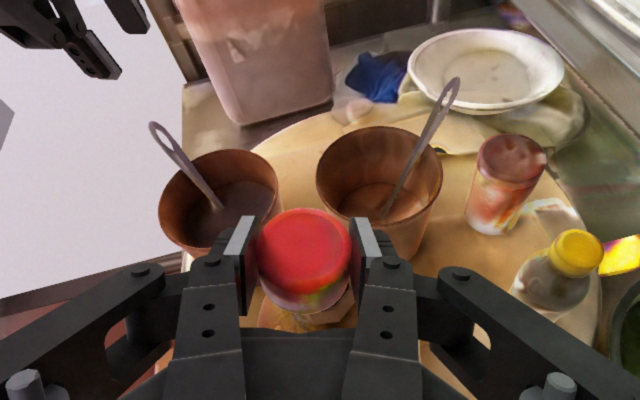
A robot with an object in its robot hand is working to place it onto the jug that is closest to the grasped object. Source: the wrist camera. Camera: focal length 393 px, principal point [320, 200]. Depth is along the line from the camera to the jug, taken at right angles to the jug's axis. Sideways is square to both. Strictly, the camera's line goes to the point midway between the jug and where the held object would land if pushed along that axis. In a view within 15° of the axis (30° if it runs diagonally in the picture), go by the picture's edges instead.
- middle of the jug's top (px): [319, 280]
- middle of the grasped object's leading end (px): [304, 272]
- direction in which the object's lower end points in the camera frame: [-0.03, 0.61, 0.79]
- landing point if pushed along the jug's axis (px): [311, 289]
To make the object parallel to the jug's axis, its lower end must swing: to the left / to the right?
right
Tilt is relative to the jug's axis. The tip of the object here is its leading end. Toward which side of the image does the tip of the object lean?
Left
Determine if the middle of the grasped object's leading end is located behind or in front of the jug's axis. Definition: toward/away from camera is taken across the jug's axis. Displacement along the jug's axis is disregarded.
in front
